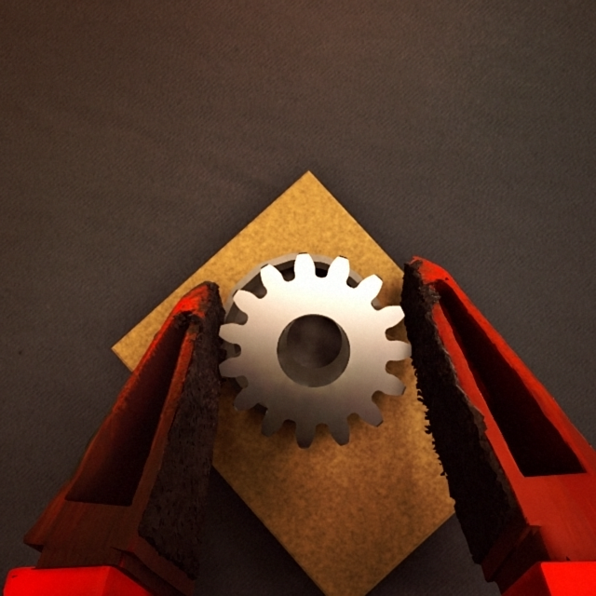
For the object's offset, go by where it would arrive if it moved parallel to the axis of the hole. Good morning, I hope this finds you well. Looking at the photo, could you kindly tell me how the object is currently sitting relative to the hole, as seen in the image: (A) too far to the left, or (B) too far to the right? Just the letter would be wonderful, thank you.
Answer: B

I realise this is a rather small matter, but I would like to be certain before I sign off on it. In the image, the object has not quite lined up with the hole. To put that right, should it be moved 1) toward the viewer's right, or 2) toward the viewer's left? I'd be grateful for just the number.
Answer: 2

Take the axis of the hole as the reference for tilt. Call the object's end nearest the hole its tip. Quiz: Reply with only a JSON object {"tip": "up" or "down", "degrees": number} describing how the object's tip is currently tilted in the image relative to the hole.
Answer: {"tip": "up", "degrees": 2}

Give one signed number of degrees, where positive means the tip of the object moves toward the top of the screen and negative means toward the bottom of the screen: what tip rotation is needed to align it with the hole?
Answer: -2

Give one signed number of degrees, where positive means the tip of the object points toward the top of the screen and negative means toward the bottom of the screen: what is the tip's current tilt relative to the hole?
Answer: 2

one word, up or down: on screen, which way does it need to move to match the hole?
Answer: up
